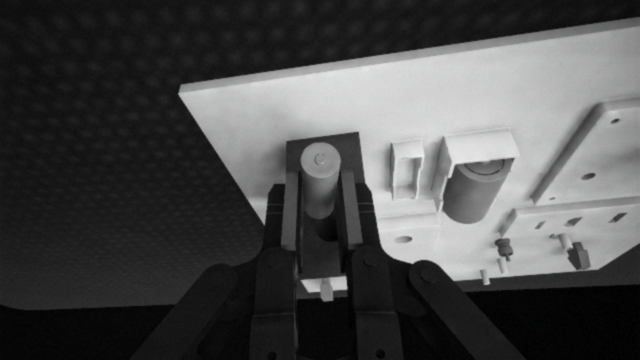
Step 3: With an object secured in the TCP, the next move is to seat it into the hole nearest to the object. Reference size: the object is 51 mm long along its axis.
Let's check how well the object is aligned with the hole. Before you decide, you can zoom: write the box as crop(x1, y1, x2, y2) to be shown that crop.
crop(250, 110, 420, 280)
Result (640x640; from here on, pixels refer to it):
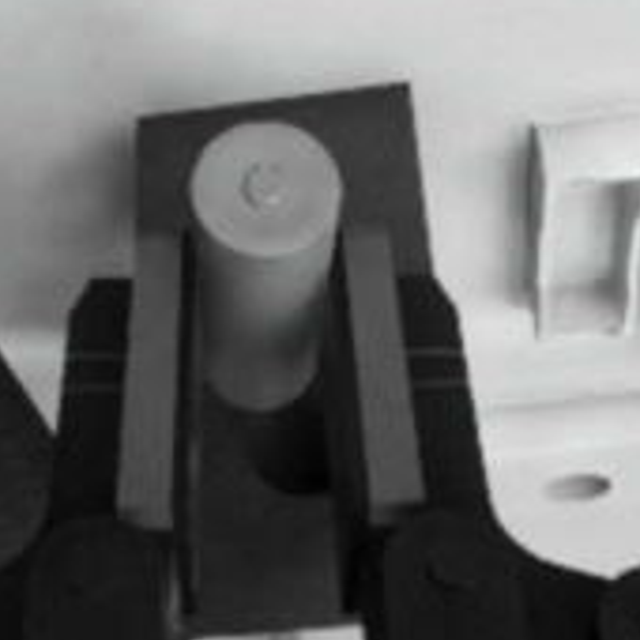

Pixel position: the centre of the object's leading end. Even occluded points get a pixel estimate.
[259, 358]

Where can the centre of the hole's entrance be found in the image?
[308, 434]

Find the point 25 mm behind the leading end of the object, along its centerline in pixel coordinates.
[262, 284]

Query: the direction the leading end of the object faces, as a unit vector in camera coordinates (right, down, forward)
[-0.02, 0.41, 0.91]

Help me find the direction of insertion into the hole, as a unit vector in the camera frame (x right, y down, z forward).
[0.16, 0.53, 0.83]

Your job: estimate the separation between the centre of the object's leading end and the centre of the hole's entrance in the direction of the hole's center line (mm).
10.1

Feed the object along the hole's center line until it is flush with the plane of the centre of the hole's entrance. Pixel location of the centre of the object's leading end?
[271, 392]

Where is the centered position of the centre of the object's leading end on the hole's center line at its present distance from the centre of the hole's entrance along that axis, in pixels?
[298, 401]

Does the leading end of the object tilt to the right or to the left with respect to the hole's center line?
left

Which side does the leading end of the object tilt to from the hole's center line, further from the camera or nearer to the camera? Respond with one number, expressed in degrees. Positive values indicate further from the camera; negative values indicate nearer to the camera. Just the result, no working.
11

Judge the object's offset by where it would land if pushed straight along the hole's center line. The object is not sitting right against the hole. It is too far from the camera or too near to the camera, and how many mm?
Too far from the camera, by 7.9 mm.

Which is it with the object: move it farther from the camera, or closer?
Move it closer to the camera, 7.9 mm.
